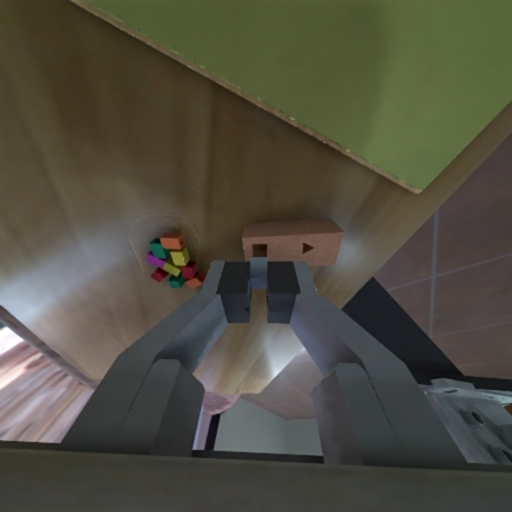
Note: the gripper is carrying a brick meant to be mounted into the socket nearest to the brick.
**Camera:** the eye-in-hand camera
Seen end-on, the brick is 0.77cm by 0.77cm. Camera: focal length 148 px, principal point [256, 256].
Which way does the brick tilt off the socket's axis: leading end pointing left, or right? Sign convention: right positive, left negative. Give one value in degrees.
0
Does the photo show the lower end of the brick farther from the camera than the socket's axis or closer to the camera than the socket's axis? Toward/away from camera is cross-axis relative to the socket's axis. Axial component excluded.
Closer
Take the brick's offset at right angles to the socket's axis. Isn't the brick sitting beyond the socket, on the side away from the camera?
No
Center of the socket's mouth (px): [259, 250]
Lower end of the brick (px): [259, 263]
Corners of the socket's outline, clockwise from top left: [250, 244], [266, 243], [267, 256], [252, 257]
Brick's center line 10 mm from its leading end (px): [258, 280]
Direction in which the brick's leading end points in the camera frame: [0.03, -0.63, 0.77]
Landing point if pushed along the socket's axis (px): [259, 246]
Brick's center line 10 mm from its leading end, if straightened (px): [258, 279]
